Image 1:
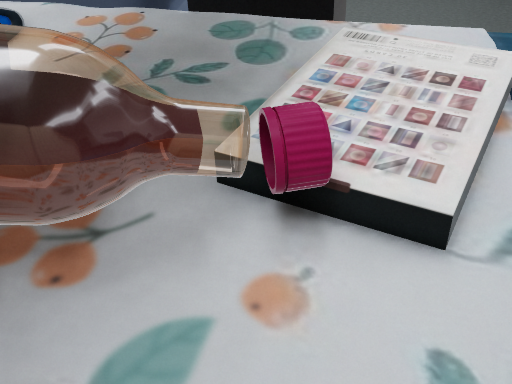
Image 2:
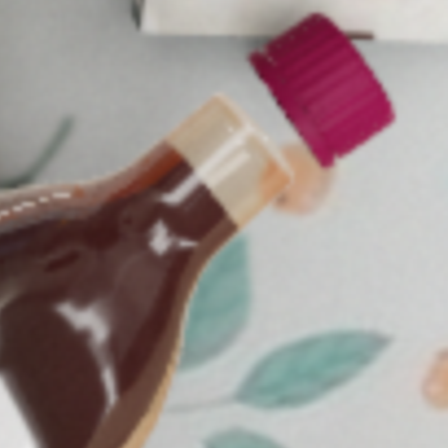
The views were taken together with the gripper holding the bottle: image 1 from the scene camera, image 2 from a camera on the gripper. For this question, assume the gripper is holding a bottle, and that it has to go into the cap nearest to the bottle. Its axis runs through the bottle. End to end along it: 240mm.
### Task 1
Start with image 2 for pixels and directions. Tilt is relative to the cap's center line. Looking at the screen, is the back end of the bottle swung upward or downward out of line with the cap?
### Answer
downward

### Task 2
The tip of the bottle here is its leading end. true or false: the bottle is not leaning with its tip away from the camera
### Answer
false

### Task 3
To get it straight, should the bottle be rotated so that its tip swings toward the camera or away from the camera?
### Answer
Toward the camera

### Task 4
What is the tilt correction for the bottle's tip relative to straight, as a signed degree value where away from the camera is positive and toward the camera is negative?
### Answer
-13°

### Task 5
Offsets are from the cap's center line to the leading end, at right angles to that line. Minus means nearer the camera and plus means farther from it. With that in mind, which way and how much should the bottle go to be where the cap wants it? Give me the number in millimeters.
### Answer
+5 mm

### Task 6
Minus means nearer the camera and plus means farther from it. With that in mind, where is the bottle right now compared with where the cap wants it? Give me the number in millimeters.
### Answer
-5 mm
